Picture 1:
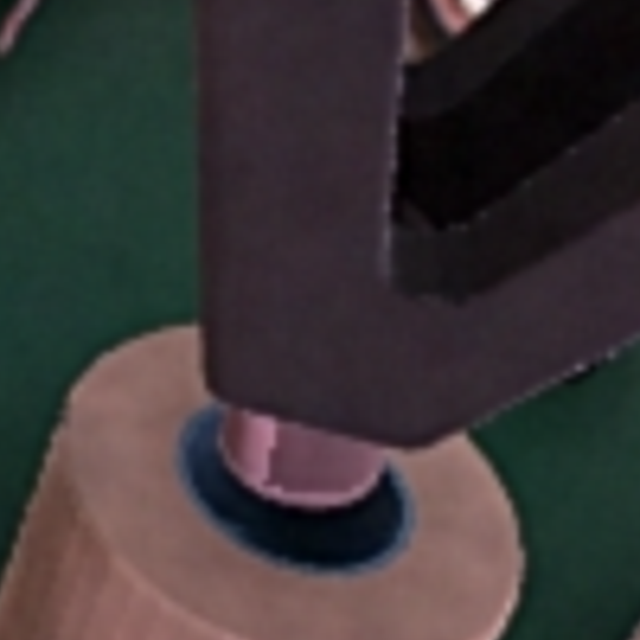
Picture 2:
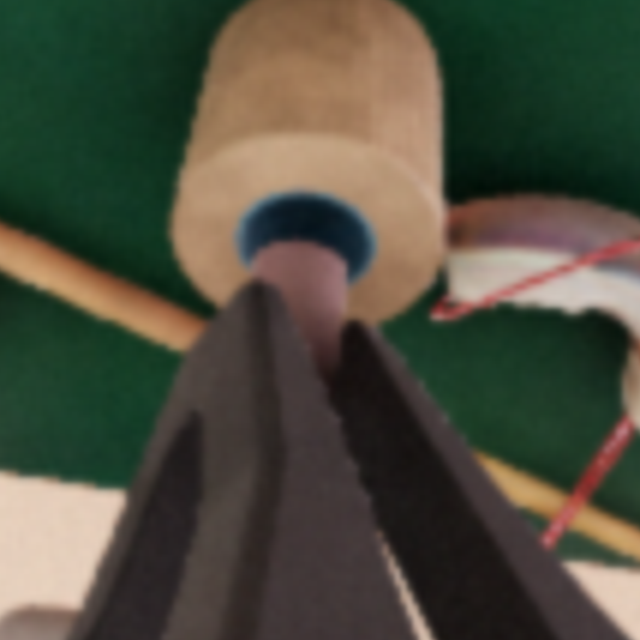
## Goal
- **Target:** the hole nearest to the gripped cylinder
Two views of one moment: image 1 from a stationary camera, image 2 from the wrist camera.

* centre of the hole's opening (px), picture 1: (296, 482)
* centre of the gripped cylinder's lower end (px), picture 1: (300, 451)
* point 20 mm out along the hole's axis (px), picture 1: (402, 246)
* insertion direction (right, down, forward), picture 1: [-0.28, 0.78, 0.56]
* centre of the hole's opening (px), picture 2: (305, 244)
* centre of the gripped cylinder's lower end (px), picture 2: (301, 264)
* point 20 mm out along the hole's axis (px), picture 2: (291, 381)
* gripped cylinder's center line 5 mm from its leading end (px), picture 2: (295, 301)
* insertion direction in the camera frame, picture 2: [0.11, -0.71, 0.70]
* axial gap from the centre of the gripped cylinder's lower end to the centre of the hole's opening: 2.7 mm
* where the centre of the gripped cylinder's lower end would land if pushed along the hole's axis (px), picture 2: (303, 248)
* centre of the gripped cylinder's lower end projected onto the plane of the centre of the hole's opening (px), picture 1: (287, 481)
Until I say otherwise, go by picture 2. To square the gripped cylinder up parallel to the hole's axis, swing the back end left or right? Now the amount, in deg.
2 degrees right
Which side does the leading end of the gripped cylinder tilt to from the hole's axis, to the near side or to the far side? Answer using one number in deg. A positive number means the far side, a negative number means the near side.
-11
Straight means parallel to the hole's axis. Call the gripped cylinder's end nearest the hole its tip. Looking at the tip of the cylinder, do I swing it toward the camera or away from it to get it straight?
Away
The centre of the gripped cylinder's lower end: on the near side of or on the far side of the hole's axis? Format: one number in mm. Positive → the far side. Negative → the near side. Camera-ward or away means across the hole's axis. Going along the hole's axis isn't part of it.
0.5
